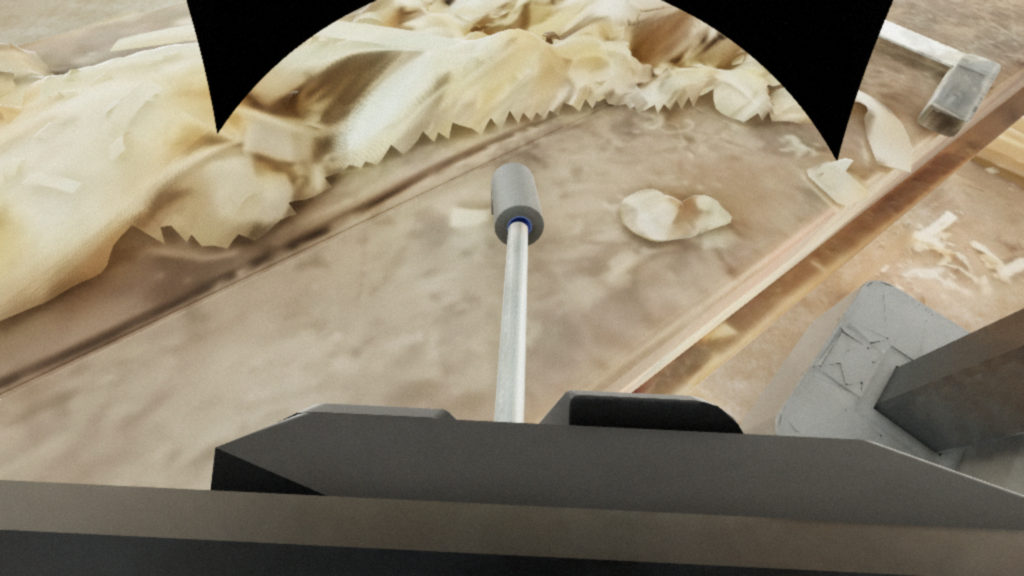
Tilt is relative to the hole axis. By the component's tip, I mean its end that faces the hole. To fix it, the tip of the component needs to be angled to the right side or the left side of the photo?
It needs to be angled to the left side.
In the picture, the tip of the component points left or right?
right
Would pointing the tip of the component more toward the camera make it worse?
Yes
